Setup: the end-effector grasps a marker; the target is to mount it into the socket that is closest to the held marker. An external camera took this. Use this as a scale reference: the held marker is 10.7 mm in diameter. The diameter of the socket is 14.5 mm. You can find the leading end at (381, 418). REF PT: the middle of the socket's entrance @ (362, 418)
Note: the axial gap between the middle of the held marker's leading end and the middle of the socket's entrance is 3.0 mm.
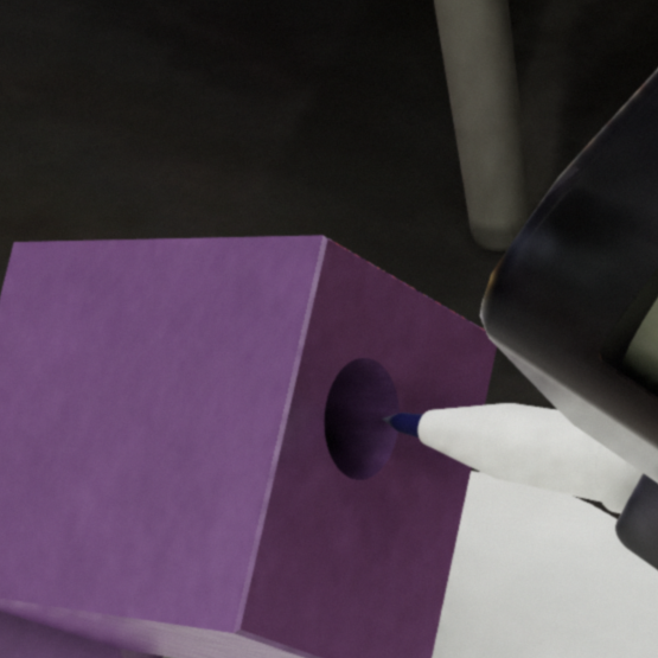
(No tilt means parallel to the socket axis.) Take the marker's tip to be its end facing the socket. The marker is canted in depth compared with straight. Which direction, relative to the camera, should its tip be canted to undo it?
Toward the camera
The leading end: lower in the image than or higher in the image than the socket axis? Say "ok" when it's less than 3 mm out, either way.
ok
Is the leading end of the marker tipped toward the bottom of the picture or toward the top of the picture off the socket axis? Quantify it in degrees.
6 degrees up
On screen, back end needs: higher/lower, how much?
Higher, 6°
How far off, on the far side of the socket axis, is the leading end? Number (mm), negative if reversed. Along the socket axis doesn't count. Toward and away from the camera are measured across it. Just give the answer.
-0.2
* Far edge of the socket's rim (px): (399, 420)
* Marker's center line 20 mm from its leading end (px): (519, 443)
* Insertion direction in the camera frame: [-0.72, -0.05, 0.70]
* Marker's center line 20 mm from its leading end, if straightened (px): (525, 426)
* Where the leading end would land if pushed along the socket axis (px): (361, 417)
